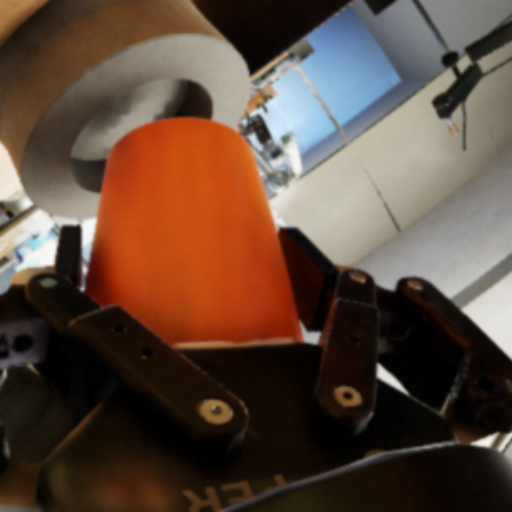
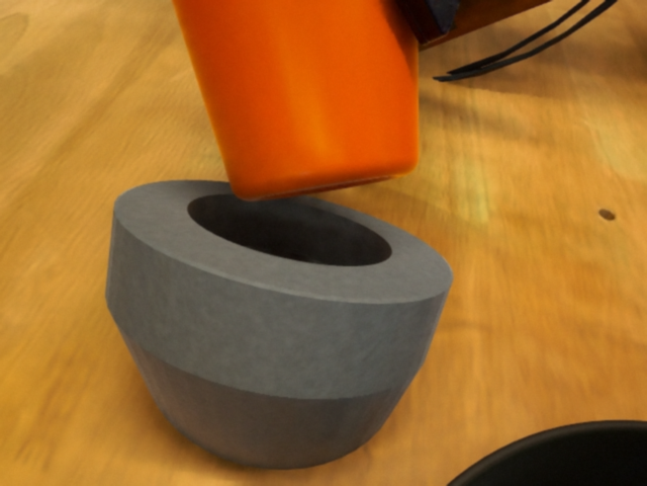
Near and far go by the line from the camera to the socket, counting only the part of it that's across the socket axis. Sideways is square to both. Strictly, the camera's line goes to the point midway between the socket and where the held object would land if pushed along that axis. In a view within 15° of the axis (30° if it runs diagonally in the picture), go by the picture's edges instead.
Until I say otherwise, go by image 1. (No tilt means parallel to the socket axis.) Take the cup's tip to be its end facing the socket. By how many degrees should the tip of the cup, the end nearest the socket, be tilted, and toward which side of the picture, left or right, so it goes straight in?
25.2° to the left
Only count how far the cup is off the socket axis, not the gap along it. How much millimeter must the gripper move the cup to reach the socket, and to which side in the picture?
8.4 mm to the left
